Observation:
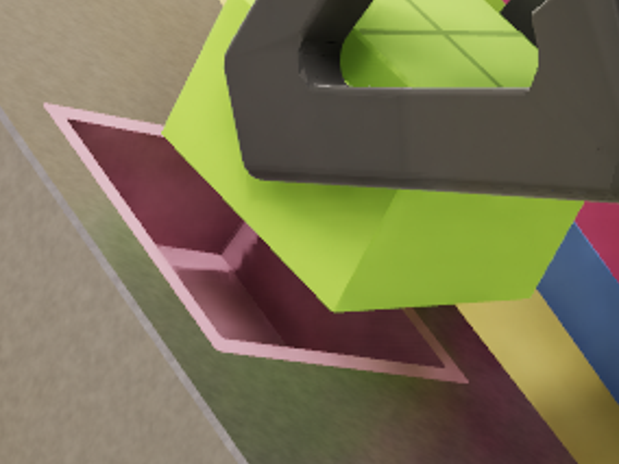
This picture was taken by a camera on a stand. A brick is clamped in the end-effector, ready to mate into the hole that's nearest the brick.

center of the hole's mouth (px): (257, 244)
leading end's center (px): (347, 215)
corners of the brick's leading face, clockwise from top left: (159, 131), (359, 128), (532, 298), (332, 312)
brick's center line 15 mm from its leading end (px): (406, 104)
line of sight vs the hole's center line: 66°
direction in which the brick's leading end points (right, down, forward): [-0.42, 0.81, 0.40]
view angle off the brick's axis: 65°
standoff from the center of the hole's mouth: 6.0 mm
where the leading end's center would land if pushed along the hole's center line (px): (317, 256)
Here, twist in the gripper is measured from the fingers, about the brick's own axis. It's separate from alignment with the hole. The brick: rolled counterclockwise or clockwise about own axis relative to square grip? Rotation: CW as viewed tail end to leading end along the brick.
counterclockwise
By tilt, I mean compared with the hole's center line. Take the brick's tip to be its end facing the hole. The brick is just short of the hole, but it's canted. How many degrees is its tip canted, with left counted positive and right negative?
-7°
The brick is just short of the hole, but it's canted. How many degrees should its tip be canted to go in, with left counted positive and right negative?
+7°
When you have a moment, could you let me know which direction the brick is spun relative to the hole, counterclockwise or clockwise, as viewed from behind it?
Counterclockwise
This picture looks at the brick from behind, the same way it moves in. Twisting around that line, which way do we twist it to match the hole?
Clockwise.
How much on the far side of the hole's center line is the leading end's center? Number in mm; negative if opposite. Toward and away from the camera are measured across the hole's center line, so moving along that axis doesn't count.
6.7
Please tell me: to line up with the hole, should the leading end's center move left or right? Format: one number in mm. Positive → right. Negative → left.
-6.1
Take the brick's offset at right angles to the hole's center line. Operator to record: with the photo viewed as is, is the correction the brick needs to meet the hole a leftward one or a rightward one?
Leftward
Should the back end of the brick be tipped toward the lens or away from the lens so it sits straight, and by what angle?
Away from the lens, 3°
